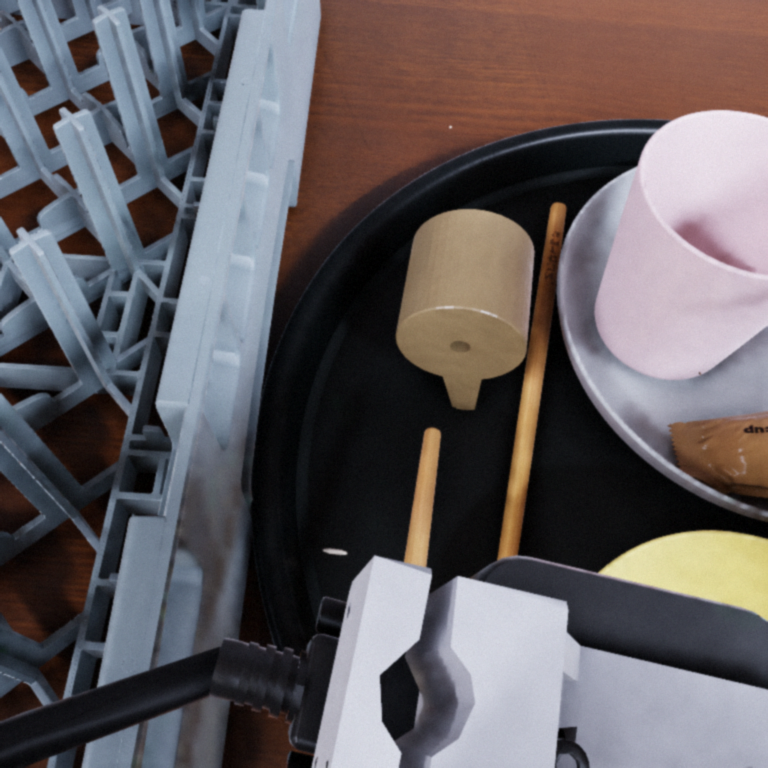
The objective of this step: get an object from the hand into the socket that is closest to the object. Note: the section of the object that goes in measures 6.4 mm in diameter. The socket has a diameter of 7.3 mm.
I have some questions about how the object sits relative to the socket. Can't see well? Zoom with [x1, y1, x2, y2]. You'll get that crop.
[320, 320, 550, 550]
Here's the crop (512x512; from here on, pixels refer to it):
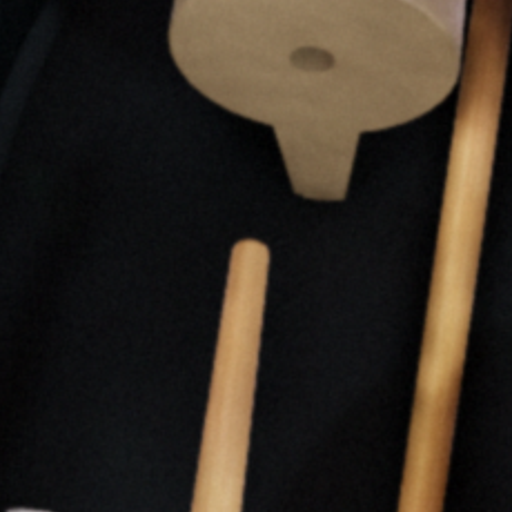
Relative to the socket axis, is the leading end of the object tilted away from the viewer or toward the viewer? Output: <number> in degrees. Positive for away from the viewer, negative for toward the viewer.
7
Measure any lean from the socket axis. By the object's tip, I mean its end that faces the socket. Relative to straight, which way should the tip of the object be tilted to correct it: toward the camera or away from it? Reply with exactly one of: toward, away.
toward
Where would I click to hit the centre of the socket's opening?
[312, 59]
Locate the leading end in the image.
[251, 246]
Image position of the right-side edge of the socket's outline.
[335, 62]
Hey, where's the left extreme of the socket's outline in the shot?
[288, 56]
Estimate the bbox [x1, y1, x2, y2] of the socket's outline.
[288, 46, 335, 72]
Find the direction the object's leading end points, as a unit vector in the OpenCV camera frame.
[0.15, -0.79, 0.60]
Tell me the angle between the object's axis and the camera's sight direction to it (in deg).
56
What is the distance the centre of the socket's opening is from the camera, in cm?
26.2 cm
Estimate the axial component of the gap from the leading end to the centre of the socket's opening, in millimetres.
33
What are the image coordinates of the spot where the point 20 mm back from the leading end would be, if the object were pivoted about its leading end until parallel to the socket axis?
[233, 370]
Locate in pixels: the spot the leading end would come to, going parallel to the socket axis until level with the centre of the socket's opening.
[278, 62]
